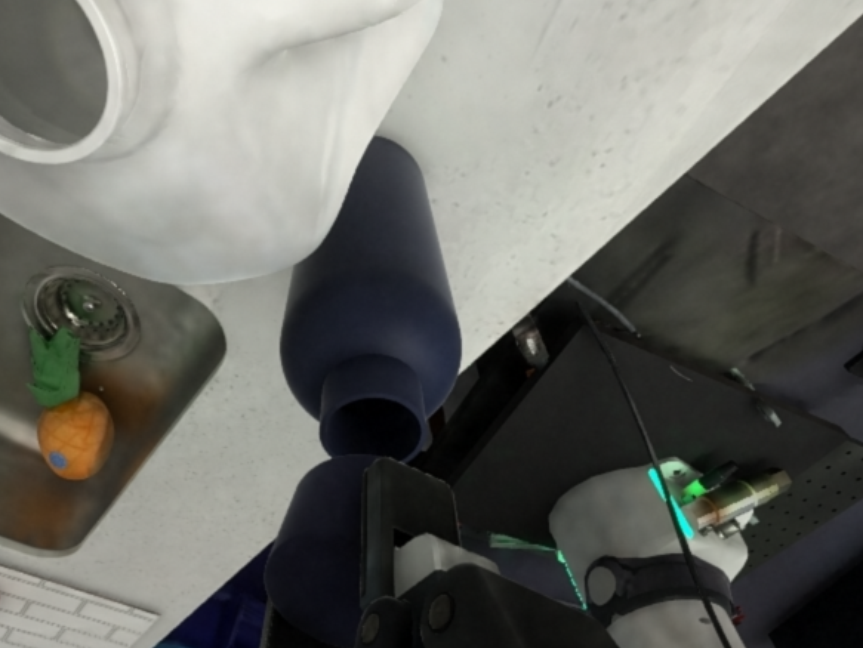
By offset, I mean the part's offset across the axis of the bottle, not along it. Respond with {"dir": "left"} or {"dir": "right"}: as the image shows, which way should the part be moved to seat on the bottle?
{"dir": "right"}
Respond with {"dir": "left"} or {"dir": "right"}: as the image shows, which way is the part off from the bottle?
{"dir": "left"}
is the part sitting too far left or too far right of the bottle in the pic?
too far left
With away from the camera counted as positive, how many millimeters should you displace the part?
11 mm
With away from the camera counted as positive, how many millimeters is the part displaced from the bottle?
-11 mm
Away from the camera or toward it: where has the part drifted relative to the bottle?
Toward it
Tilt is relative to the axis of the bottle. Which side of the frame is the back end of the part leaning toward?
Left
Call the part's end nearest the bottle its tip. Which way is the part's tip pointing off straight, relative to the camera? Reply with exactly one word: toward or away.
away
